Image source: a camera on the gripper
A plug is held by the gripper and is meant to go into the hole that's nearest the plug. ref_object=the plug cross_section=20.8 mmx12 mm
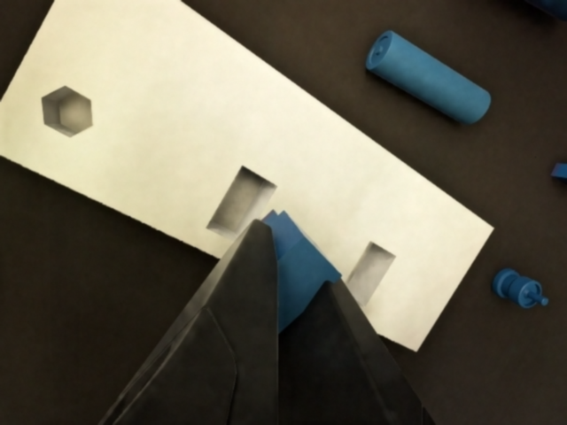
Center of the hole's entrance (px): (242, 206)
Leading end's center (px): (259, 241)
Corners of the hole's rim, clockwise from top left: (242, 165), (277, 186), (242, 246), (205, 228)
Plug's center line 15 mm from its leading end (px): (271, 266)
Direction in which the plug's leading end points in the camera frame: [-0.23, -0.30, 0.93]
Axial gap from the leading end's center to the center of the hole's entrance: 20.2 mm
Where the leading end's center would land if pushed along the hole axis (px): (244, 221)
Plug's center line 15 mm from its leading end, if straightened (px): (275, 261)
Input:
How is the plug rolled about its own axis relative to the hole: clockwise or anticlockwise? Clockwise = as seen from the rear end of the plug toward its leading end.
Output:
Clockwise
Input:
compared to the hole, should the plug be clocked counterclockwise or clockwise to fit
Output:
counterclockwise
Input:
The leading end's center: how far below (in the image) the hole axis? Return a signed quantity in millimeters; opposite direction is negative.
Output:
+4.7
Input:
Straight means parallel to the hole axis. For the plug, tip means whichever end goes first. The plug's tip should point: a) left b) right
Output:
a
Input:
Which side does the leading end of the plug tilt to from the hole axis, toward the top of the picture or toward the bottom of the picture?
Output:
Up
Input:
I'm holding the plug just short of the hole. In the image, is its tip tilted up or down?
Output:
Up
